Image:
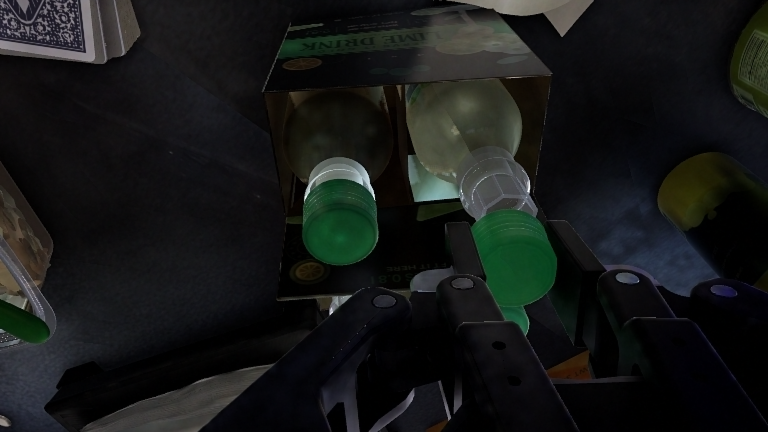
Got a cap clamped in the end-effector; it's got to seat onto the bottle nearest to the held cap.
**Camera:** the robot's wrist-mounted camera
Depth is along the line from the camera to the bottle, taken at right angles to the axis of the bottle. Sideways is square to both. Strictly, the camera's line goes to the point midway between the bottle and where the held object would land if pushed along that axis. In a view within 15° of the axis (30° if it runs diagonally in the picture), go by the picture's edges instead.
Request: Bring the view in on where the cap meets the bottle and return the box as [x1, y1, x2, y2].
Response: [420, 180, 590, 350]
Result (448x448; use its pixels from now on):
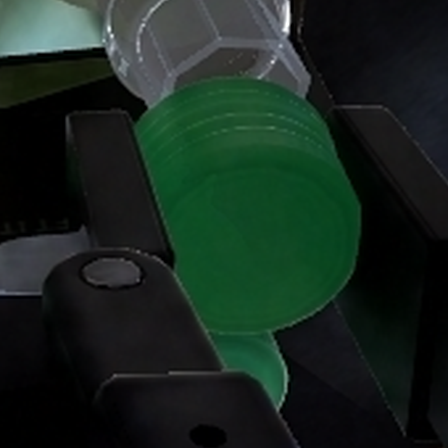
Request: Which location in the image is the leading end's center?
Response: (222, 163)
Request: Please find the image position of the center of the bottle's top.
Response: (232, 101)
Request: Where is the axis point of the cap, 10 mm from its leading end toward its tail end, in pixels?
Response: (237, 209)
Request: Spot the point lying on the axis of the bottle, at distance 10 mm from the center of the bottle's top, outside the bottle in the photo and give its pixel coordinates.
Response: (254, 148)
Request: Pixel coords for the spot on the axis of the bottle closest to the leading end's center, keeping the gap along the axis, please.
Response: (260, 160)
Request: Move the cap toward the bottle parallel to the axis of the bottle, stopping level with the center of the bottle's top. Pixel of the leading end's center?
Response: (195, 104)
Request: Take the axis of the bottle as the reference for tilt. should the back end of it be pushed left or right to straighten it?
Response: right
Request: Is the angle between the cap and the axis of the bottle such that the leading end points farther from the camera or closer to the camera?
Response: farther
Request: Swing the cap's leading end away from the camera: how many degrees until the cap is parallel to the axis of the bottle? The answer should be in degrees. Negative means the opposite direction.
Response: -8
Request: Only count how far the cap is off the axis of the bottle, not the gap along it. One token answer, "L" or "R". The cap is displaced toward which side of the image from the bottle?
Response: L
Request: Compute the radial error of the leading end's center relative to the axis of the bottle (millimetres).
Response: 4.7
